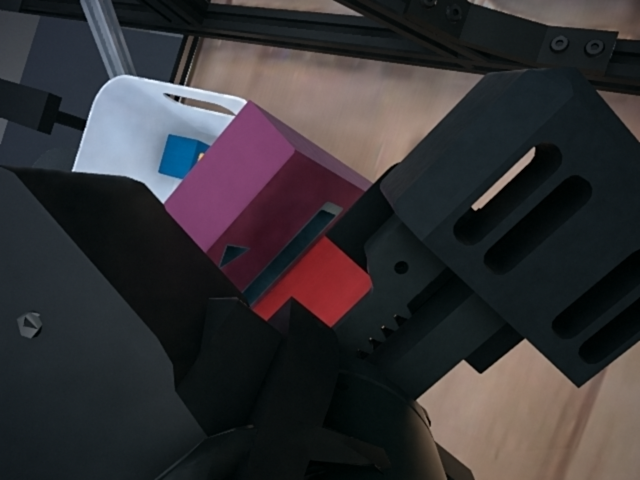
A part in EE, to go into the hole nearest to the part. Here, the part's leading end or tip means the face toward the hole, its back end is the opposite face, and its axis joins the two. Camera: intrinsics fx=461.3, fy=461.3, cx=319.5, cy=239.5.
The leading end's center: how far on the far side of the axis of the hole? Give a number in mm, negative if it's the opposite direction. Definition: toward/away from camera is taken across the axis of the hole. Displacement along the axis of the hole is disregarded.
-3.3
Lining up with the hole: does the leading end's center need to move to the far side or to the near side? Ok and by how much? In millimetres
Far side, 3.3 mm
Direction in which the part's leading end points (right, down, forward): [-0.61, -0.70, 0.37]
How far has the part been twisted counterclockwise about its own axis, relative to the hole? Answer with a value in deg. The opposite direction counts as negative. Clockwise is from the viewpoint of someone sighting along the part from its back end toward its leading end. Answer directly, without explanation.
-0.9
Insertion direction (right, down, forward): [-0.60, -0.71, 0.38]
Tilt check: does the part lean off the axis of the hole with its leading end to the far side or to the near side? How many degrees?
Near side, 0.7°
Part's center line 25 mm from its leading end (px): [332, 318]
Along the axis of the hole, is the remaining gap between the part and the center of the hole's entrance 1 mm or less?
No
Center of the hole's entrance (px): [282, 261]
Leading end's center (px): [296, 273]
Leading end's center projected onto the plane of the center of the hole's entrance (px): [283, 257]
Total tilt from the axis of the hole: 0.9°
